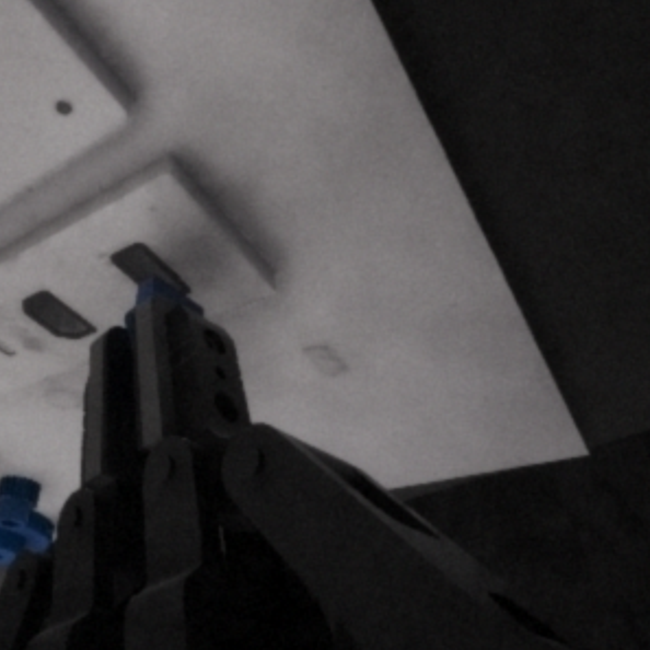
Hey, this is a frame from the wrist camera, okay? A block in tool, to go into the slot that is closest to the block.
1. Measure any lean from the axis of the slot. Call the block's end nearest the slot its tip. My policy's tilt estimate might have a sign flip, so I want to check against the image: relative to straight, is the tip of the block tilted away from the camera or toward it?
The tip is tilted away from the camera.
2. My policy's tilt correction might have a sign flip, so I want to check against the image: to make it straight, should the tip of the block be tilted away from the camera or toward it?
The tip should be tilted toward the camera.
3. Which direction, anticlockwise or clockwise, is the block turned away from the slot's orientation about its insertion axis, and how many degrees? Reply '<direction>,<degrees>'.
anticlockwise,12
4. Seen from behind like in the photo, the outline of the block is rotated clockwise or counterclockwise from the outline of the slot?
counterclockwise
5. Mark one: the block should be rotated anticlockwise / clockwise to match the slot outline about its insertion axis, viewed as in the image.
clockwise
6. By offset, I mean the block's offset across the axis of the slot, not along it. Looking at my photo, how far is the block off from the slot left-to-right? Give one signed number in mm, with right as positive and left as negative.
+6.0 mm
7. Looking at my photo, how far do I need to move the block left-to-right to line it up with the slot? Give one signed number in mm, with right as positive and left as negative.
-6.0 mm
